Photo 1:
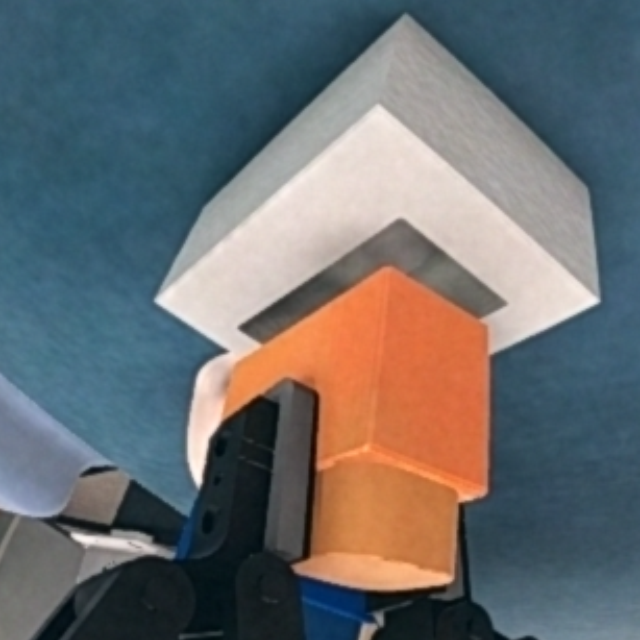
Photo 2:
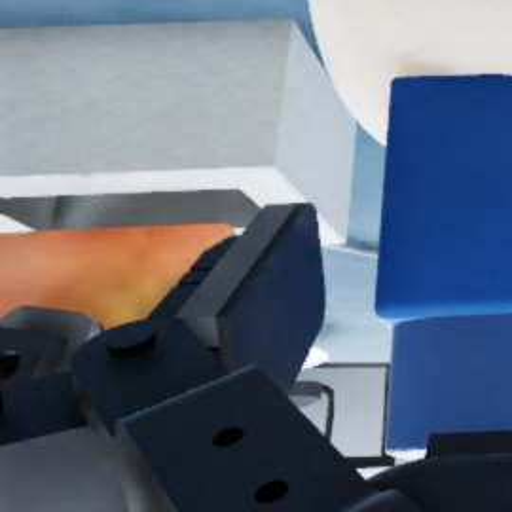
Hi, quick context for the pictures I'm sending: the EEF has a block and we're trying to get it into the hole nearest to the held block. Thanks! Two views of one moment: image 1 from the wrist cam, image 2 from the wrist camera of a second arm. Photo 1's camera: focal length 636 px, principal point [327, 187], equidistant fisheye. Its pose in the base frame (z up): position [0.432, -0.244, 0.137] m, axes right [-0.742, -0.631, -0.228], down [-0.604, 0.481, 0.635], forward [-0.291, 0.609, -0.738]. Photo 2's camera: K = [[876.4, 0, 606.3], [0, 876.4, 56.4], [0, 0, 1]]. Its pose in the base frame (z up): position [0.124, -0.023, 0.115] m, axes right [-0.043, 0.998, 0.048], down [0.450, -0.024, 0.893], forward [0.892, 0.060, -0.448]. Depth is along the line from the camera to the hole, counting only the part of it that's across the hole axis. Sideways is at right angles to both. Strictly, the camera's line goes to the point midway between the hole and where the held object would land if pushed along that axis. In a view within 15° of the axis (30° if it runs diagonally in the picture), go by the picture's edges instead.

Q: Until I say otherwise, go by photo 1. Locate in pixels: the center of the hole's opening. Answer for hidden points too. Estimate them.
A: [360, 319]
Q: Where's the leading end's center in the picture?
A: [350, 349]
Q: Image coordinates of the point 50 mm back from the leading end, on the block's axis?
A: [320, 550]
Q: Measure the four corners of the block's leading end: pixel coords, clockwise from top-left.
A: [233, 363], [388, 264], [490, 326], [324, 406]
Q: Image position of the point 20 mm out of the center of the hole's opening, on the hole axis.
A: [343, 385]
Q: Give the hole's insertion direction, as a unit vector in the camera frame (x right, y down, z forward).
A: [0.23, -0.64, 0.74]
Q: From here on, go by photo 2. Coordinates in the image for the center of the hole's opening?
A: [137, 213]
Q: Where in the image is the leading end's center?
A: [132, 250]
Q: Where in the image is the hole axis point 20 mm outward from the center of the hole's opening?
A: [122, 288]
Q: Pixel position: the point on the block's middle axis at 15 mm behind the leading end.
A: [117, 305]
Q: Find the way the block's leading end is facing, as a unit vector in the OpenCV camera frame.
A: [-0.04, -0.84, 0.54]
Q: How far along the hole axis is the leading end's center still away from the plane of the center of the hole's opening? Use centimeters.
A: 0.97 cm
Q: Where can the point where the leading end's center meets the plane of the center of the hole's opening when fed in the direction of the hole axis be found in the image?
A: [138, 214]
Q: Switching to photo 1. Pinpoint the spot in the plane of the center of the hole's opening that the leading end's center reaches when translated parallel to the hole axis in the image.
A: [358, 318]
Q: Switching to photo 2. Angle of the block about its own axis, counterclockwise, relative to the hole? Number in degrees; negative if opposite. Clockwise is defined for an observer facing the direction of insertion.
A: 1
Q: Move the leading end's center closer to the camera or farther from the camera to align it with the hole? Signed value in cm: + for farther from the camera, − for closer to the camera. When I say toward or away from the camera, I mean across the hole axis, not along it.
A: -0.05
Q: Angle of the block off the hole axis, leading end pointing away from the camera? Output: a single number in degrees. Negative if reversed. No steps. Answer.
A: 5
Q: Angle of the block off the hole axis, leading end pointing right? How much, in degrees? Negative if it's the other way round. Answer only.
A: 3
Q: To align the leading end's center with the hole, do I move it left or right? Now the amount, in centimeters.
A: left, 0.04 cm
